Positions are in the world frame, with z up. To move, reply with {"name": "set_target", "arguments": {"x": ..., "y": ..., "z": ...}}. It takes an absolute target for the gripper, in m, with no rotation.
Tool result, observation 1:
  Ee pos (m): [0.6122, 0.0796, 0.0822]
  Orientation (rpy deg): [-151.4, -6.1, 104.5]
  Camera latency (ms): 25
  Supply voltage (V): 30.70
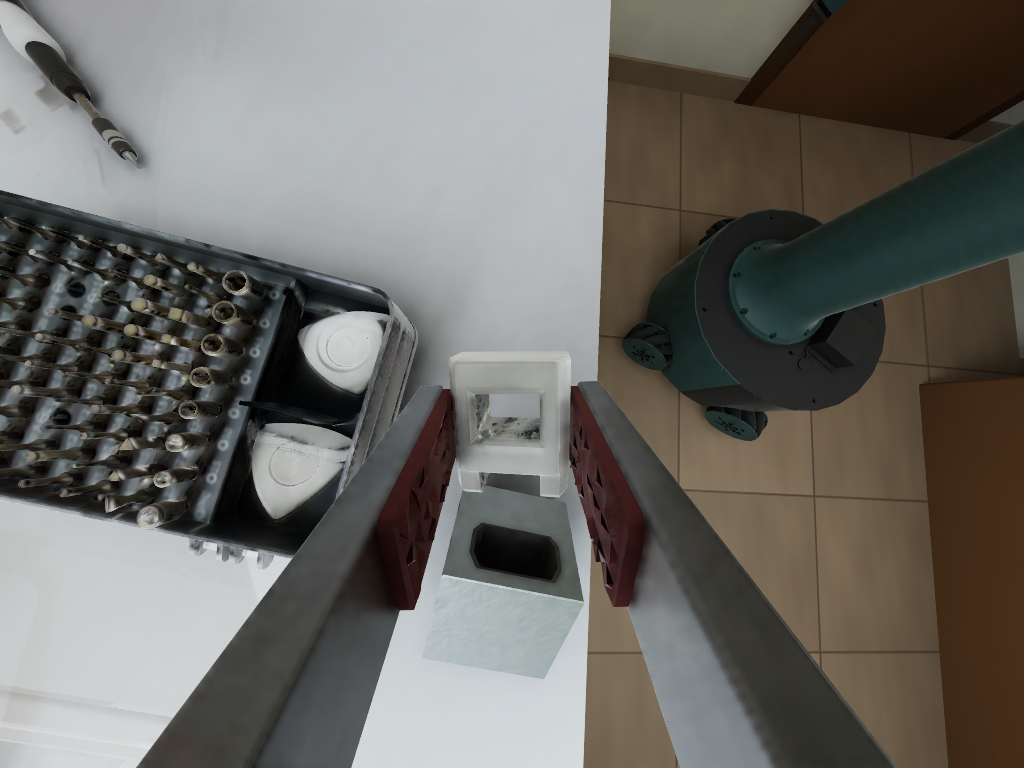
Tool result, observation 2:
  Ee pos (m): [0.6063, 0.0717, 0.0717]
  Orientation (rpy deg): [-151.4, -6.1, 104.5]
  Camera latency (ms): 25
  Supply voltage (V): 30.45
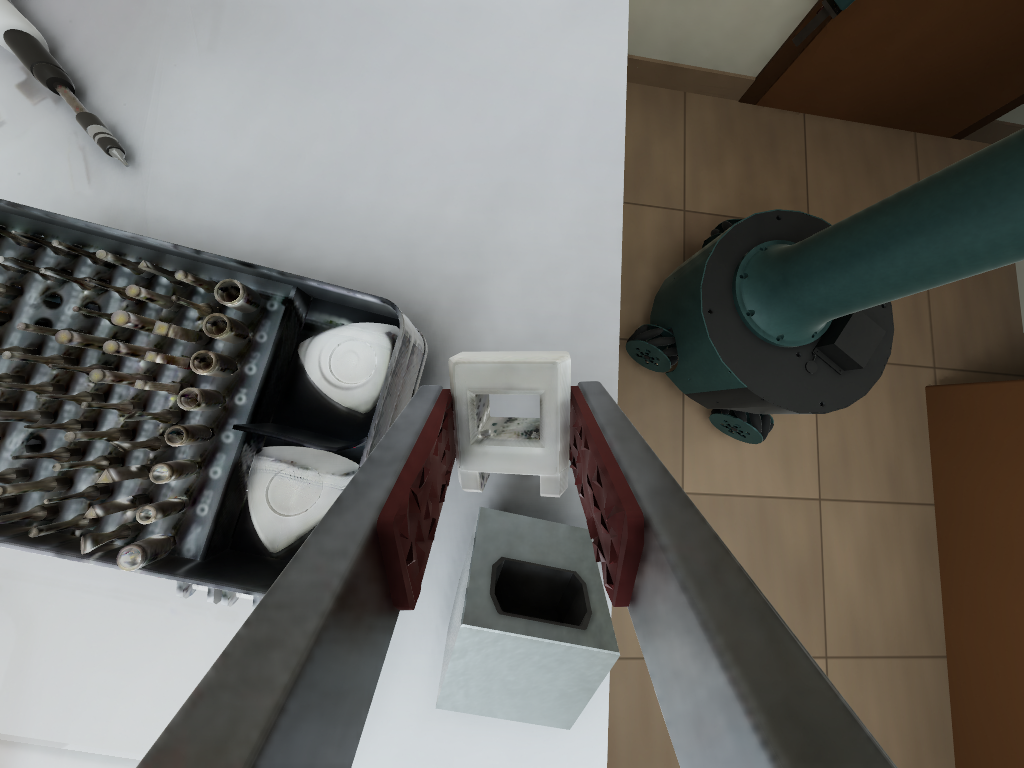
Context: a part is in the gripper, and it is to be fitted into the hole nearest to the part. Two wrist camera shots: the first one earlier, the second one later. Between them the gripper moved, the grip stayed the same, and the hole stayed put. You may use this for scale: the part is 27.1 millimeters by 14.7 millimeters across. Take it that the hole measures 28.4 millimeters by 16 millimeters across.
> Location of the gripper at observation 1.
[0.6122, 0.0796, 0.0822]
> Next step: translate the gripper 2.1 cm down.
{"name": "set_target", "arguments": {"x": 0.6063, "y": 0.0717, "z": 0.0507}}
